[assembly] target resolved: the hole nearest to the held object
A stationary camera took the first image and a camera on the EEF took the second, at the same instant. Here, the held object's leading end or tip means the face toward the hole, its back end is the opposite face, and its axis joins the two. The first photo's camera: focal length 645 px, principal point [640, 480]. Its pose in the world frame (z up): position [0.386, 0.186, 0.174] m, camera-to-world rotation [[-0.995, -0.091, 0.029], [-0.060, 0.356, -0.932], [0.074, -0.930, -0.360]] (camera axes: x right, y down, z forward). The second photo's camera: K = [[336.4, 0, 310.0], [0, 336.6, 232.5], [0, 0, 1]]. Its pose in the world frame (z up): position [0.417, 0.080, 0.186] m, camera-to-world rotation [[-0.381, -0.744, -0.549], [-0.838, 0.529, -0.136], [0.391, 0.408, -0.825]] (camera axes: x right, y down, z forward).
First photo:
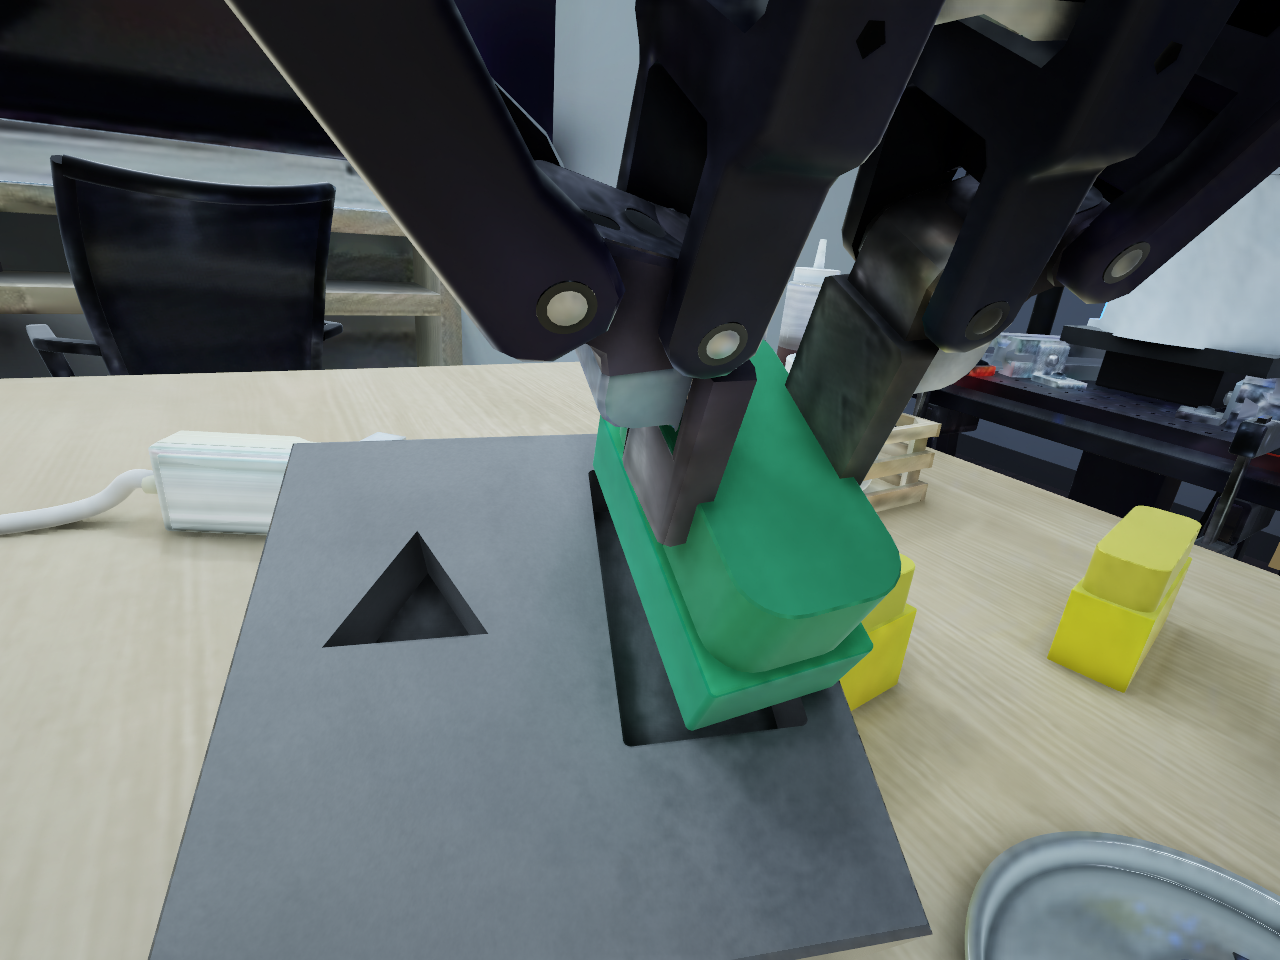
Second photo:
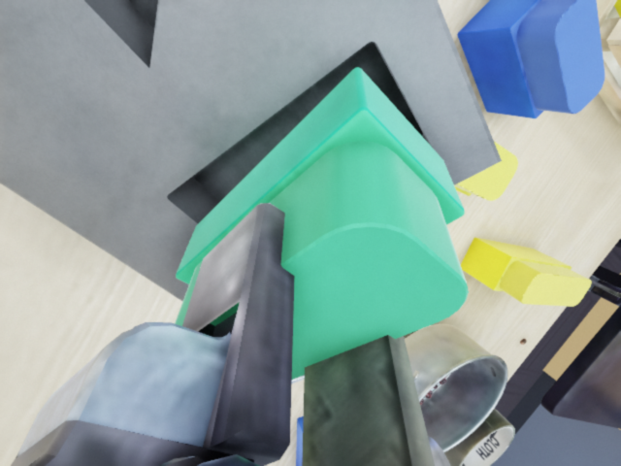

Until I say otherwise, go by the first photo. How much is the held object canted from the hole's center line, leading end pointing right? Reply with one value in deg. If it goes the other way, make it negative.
-4
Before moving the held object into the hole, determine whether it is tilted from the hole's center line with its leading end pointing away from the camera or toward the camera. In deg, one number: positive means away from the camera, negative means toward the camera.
3
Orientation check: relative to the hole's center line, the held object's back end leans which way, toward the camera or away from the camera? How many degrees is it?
toward, 3°
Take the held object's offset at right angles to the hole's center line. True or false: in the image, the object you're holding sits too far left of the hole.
False
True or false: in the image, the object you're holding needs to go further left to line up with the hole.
True
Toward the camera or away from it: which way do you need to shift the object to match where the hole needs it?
Toward
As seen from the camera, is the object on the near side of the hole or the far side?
far
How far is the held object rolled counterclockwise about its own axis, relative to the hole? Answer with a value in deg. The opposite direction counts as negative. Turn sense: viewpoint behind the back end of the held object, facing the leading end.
10
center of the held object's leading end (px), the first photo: [702, 563]
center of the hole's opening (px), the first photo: [684, 580]
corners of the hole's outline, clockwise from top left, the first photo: [587, 469], [726, 464], [809, 725], [623, 747]
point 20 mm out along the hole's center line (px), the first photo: [699, 524]
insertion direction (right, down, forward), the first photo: [-0.10, 0.66, 0.74]
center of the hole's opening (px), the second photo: [297, 180]
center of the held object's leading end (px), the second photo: [306, 198]
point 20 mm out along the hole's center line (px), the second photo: [294, 227]
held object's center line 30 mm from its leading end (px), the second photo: [297, 293]
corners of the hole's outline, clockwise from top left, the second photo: [165, 196], [374, 38], [440, 162], [250, 267]
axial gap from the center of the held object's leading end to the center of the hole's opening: 5.2 mm
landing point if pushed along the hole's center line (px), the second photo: [306, 188]
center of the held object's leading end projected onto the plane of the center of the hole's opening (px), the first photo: [698, 577]
